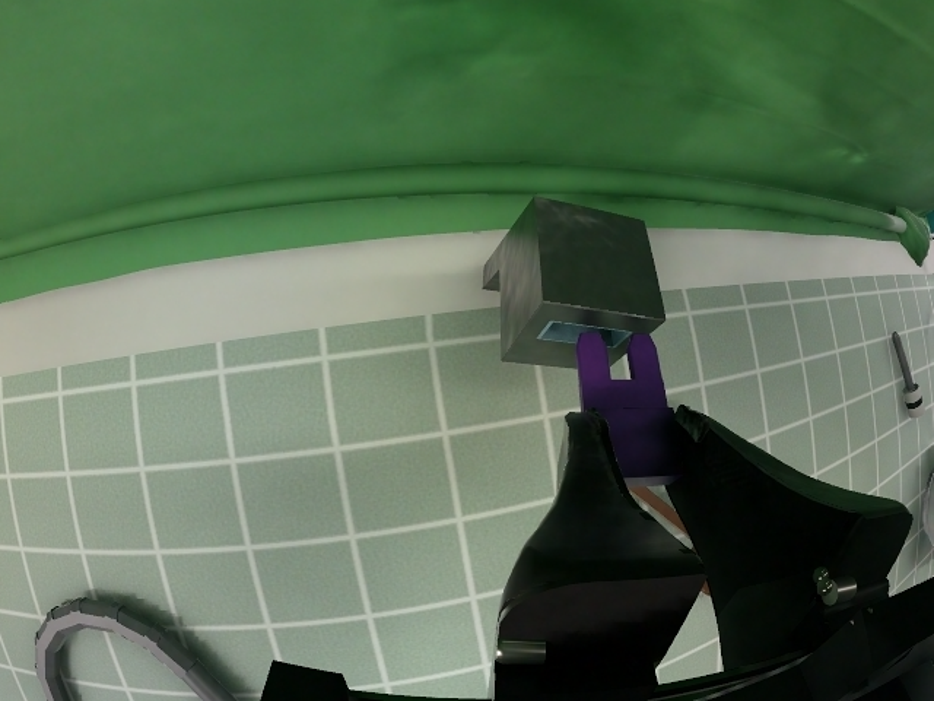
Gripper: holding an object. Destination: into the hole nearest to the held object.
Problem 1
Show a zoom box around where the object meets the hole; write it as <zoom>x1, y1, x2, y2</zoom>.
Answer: <zoom>500, 260, 760, 520</zoom>
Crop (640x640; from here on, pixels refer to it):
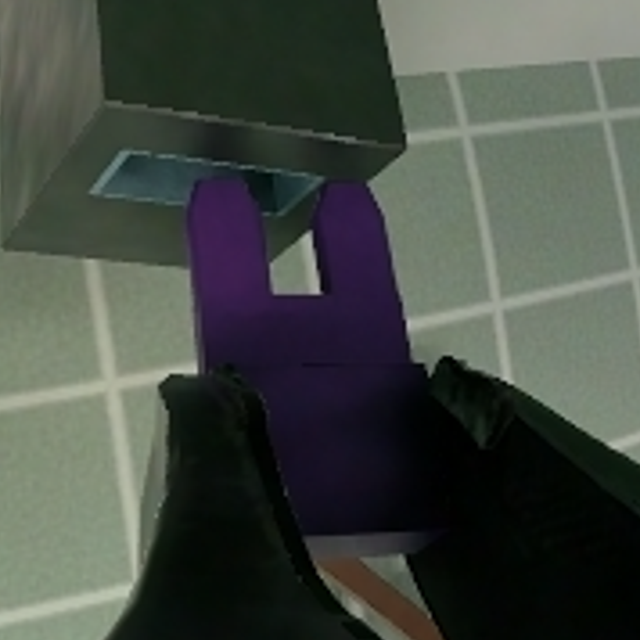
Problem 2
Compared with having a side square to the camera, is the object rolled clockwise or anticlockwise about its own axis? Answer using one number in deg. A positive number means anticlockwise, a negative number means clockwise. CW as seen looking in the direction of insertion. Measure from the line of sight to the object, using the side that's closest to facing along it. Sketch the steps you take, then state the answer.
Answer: Across its leading end, its midline runs from (190, 182) to (366, 187)
Square to the camera, that would run from (189, 200) to (371, 170)
So it's rolled about 20° clockwise
Answer: -20
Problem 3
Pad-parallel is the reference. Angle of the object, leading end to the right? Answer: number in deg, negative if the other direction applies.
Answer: 0
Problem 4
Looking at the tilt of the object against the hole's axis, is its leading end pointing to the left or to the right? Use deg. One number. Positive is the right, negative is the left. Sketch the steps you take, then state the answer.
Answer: Leading end at (280, 185)
30 mm back along its center line: (312, 405)
If it were straight, that would be at (305, 414)
The difference has a component of 6.3 px to the right
At about 8.45 px/mm, that's 6.3 / 8.45 = 0.7 mm
Its back end leans asin(0.7 / 30) = 1° that way, so its leading end points to the left
Answer: -1
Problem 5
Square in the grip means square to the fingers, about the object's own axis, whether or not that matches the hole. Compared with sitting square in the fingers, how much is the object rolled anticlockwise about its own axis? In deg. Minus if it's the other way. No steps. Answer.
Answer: 2
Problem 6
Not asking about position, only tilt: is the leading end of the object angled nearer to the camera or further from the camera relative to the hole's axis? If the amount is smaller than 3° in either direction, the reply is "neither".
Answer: Further
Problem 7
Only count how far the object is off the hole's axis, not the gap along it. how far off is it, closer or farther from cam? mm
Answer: closer, 2.3 mm
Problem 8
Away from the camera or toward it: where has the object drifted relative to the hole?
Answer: Toward it
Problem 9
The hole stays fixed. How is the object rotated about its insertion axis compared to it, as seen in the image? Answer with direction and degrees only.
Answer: counterclockwise 12 degrees
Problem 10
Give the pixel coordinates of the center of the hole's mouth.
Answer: (208, 185)
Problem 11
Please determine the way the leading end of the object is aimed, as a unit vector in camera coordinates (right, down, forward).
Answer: [0.03, -0.86, 0.51]
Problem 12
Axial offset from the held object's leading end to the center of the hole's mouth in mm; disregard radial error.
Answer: 2.2 mm
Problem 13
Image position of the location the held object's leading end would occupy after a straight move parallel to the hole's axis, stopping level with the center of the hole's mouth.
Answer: (278, 169)
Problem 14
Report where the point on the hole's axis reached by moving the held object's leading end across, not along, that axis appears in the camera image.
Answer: (209, 200)
